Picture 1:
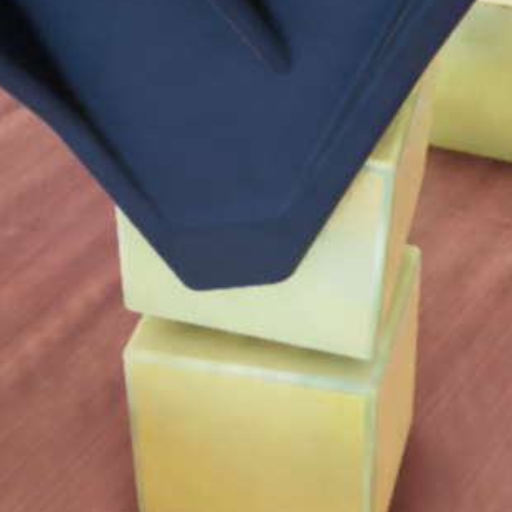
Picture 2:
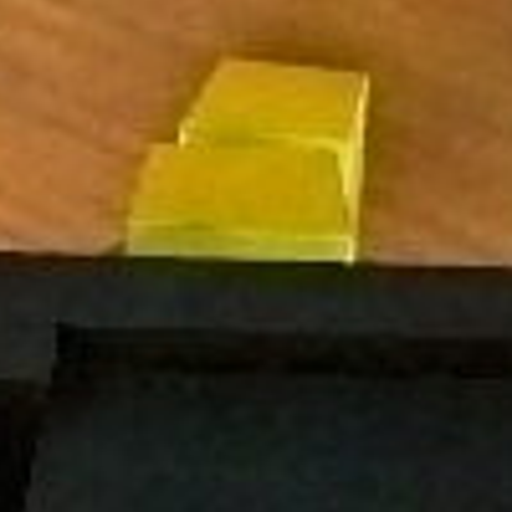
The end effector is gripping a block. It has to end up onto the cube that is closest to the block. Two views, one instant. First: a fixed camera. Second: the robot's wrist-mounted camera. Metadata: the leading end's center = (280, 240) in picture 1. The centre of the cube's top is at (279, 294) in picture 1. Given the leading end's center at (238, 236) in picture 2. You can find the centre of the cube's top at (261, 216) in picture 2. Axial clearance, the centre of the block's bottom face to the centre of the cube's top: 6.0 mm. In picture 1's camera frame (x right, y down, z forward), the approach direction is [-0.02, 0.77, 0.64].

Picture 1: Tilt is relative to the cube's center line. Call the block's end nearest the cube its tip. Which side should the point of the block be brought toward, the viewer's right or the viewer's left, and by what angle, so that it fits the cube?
The viewer's right, 2.2°
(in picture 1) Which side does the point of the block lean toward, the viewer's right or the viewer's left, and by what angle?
The viewer's left, 2.2°
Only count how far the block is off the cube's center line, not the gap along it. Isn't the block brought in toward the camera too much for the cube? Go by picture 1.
No
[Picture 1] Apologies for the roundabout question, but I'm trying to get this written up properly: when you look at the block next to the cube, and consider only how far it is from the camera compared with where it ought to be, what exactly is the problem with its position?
It's too far from the camera
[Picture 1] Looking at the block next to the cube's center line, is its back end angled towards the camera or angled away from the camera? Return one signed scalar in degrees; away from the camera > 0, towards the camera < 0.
-12.0
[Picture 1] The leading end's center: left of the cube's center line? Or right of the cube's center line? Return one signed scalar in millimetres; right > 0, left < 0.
0
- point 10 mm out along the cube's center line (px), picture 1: (277, 224)
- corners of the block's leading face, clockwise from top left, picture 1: (197, 130), (424, 175), (374, 365), (121, 312)
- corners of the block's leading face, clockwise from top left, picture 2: (146, 141), (338, 148), (331, 332), (138, 325)
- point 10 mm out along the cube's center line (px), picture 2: (249, 249)
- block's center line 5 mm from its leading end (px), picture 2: (238, 251)
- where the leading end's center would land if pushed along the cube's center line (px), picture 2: (245, 217)
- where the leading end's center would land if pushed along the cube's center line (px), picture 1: (280, 281)
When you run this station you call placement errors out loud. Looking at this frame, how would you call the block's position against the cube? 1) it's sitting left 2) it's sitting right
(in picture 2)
1
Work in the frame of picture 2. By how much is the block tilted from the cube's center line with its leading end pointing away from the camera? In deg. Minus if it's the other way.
+8.2
